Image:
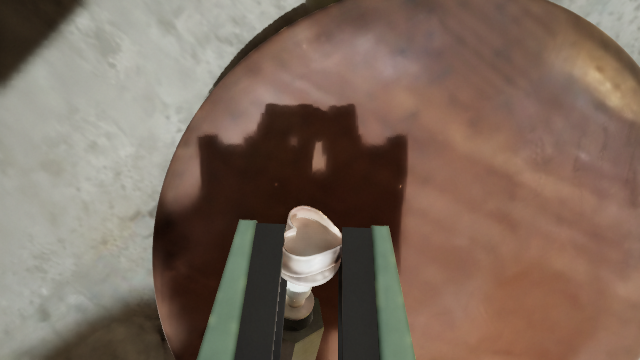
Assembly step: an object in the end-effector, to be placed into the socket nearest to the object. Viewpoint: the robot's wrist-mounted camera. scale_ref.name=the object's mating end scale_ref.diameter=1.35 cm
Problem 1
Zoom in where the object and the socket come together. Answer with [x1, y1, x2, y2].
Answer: [170, 130, 400, 360]
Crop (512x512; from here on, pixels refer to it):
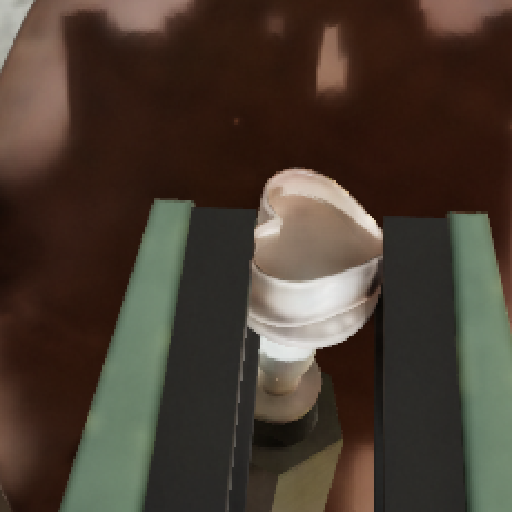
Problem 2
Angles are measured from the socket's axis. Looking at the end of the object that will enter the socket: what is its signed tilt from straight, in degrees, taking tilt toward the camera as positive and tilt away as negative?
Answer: -16°
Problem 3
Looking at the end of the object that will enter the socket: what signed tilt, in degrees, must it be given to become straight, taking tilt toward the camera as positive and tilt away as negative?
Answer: 16°
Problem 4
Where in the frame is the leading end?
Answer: (276, 382)
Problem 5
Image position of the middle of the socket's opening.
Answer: (270, 406)
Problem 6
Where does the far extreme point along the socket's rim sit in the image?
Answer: (278, 369)
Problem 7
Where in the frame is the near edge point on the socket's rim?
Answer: (262, 447)
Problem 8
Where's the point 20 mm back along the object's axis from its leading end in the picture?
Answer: (292, 319)
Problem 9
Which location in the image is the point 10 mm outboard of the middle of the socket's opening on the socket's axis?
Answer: (279, 362)
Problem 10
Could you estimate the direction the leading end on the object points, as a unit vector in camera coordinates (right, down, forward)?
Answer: [-0.16, 0.67, 0.73]
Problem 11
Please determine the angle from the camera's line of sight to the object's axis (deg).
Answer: 25°
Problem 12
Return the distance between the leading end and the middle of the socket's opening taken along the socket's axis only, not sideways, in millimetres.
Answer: 5.5 mm
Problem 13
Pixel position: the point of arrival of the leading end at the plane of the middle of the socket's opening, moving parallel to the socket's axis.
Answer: (271, 406)
